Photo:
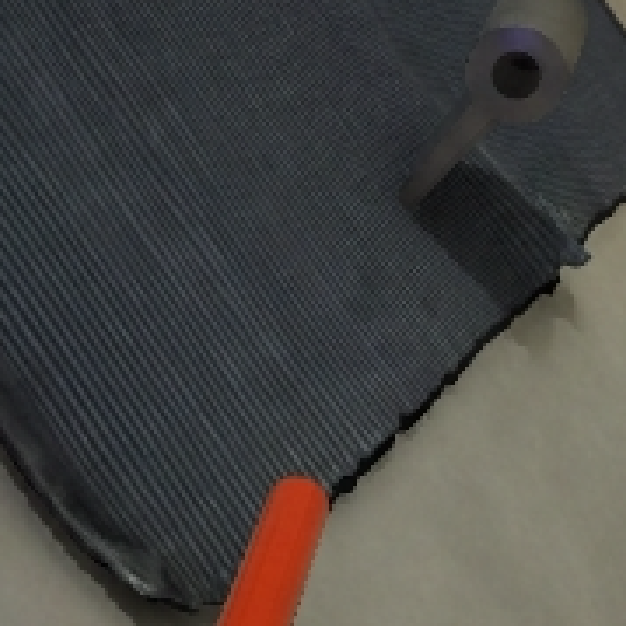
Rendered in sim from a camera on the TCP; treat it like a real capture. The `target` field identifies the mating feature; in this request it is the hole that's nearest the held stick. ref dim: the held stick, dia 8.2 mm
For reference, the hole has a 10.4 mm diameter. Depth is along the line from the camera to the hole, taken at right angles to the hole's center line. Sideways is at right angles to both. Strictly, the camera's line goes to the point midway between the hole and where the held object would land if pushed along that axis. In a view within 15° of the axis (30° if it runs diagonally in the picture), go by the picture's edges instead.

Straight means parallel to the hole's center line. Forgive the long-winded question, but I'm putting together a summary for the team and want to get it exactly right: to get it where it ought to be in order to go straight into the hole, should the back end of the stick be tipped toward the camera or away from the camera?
Away
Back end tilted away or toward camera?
toward
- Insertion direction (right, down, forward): [0.21, -0.43, 0.88]
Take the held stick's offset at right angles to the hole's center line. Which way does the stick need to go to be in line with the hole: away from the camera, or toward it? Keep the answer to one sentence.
It needs to go toward the camera.
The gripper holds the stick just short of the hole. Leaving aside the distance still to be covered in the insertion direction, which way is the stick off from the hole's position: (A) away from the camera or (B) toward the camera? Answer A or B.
A
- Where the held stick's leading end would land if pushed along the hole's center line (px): (487, 104)
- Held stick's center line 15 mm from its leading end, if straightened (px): (269, 564)
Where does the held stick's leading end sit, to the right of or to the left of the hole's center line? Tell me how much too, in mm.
Left, 2.9 mm
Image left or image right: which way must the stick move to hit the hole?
Image right
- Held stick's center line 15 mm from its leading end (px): (277, 562)
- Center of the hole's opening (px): (515, 75)
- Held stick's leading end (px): (299, 502)
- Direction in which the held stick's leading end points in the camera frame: [0.14, -0.40, 0.90]
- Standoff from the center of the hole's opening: 164.3 mm
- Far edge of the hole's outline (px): (505, 97)
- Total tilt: 4.2°
